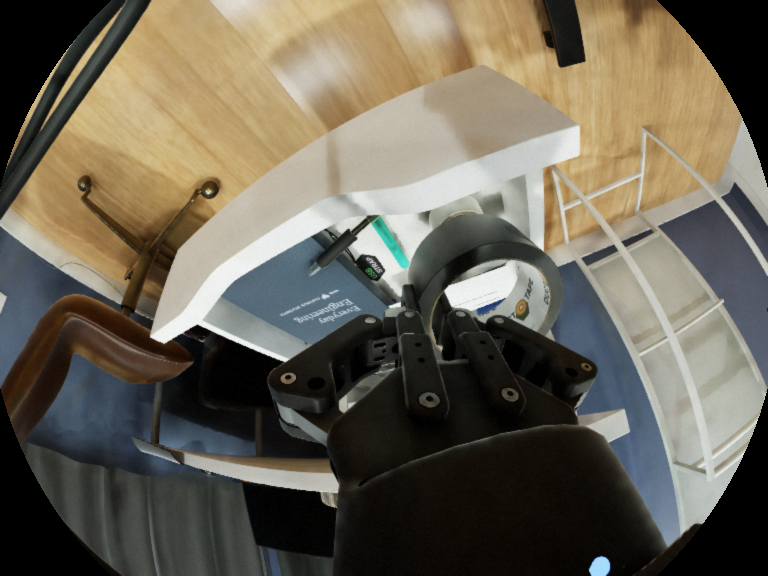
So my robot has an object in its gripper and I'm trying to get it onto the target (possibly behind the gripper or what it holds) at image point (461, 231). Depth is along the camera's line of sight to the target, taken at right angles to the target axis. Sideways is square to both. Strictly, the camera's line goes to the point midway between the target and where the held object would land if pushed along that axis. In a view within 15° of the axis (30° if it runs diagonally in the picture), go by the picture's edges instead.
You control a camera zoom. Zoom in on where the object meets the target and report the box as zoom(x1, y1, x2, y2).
zoom(390, 140, 600, 350)
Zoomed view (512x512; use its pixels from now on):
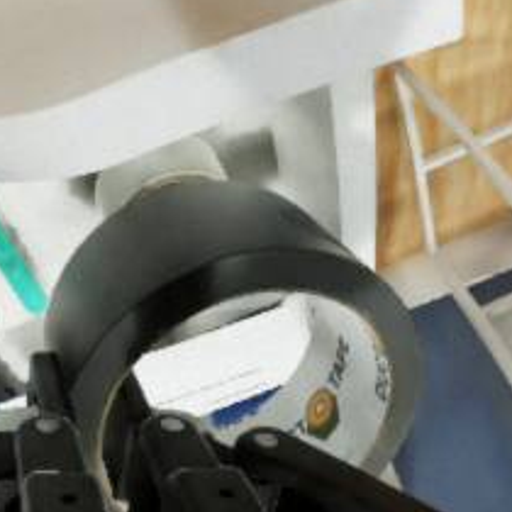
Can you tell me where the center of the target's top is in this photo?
(174, 223)
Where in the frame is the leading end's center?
(201, 331)
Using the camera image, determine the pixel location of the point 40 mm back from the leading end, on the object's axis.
(242, 410)
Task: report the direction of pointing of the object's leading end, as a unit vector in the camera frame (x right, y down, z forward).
[-0.01, -0.54, 0.84]
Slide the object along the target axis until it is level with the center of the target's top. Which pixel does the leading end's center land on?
(158, 218)
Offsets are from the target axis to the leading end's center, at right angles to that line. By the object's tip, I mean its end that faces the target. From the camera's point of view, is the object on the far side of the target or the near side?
The near side
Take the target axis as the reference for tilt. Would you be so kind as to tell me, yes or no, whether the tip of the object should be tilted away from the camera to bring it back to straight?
No
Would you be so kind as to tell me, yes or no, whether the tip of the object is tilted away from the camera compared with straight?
Yes
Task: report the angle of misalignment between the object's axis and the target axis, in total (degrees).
25°
